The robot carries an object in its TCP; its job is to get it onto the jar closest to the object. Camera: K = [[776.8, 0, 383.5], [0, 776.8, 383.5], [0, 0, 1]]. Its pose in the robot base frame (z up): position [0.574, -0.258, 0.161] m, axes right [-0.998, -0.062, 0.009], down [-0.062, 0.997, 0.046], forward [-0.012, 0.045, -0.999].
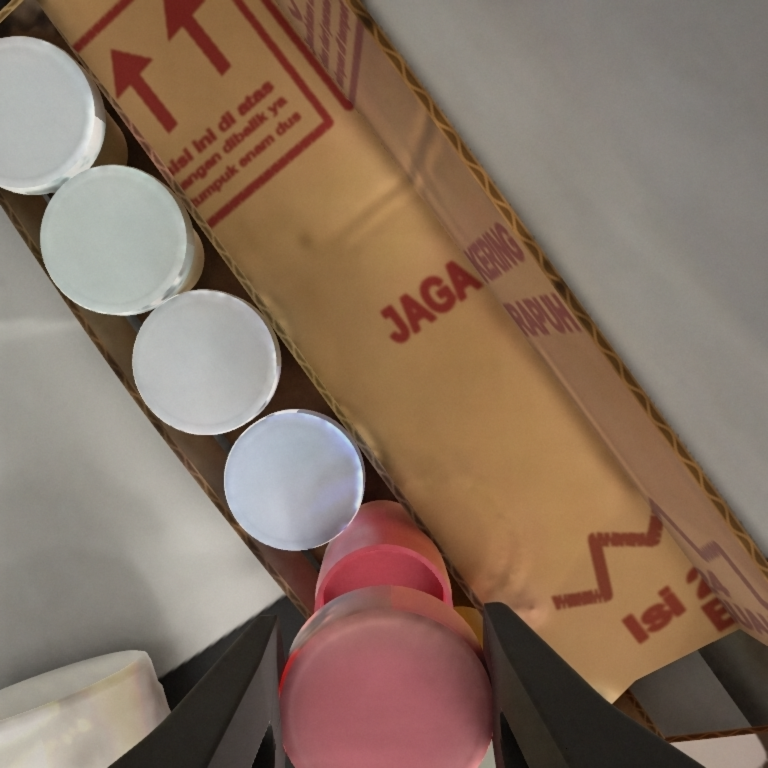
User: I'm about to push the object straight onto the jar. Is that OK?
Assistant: Not yet. Swing the object's back end 3 degrees to the near side, pivoting on its leading end. Shift the object 2 mm to the near side. Then guide it straight on.
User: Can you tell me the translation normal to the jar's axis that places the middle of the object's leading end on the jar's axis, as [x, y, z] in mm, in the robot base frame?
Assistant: [0.2, -2.3, 0.0]
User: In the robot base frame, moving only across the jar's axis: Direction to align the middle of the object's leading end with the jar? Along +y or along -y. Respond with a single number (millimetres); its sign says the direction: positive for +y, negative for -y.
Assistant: -2
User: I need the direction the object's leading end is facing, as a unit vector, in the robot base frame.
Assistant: [0.00, -0.06, -1.00]
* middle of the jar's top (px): [383, 613]
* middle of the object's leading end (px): [386, 683]
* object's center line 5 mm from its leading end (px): [386, 700]
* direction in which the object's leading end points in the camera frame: [-0.01, -0.11, 0.99]
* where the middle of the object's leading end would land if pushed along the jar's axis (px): [384, 625]
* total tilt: 3 degrees
